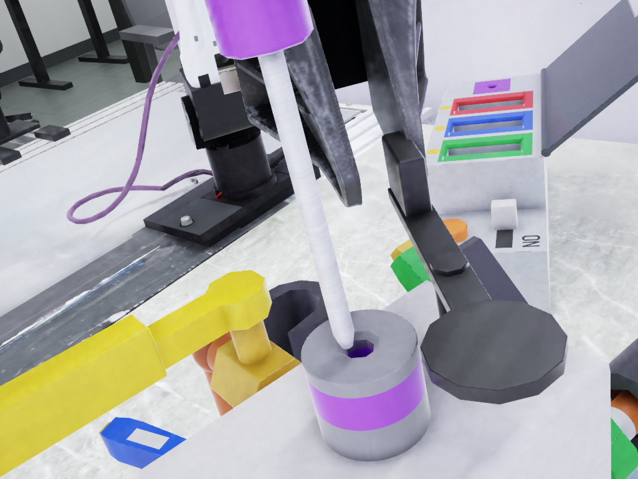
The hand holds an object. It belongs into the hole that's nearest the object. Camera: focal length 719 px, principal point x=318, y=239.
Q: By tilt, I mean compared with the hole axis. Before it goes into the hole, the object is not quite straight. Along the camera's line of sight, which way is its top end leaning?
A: Away from the camera
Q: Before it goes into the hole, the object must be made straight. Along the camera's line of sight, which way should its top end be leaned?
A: Toward the camera
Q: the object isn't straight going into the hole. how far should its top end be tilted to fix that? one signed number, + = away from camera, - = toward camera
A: -4°
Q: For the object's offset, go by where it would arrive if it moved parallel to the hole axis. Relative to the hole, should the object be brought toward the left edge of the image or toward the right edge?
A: It should be brought toward the right edge.
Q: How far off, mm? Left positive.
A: 2.6 mm
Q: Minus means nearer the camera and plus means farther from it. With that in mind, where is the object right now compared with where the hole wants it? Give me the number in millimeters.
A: -3.0 mm
